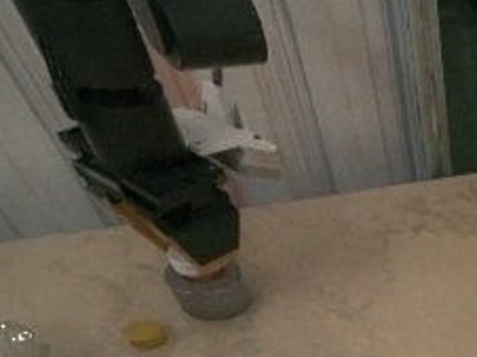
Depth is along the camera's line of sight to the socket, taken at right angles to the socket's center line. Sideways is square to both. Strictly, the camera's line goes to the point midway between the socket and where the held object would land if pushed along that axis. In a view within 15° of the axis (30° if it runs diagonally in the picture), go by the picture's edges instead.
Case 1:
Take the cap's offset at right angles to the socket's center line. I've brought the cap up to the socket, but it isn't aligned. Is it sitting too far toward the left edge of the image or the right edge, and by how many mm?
The left edge, 3.6 mm
